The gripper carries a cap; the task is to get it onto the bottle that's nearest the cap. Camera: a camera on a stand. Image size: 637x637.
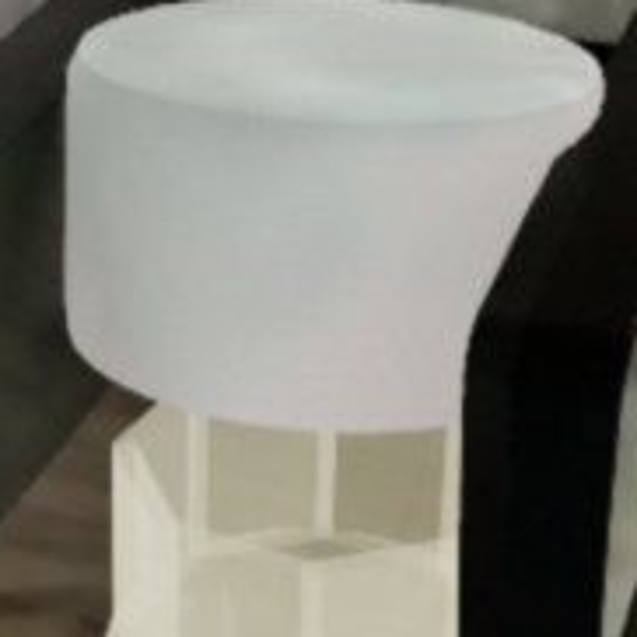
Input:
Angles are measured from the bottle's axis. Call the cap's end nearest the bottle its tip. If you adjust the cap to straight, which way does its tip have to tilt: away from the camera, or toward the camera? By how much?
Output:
Away from the camera, 7 degrees
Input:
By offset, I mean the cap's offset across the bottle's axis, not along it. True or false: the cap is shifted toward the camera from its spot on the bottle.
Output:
False
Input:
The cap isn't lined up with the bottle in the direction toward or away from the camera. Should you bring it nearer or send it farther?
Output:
Nearer
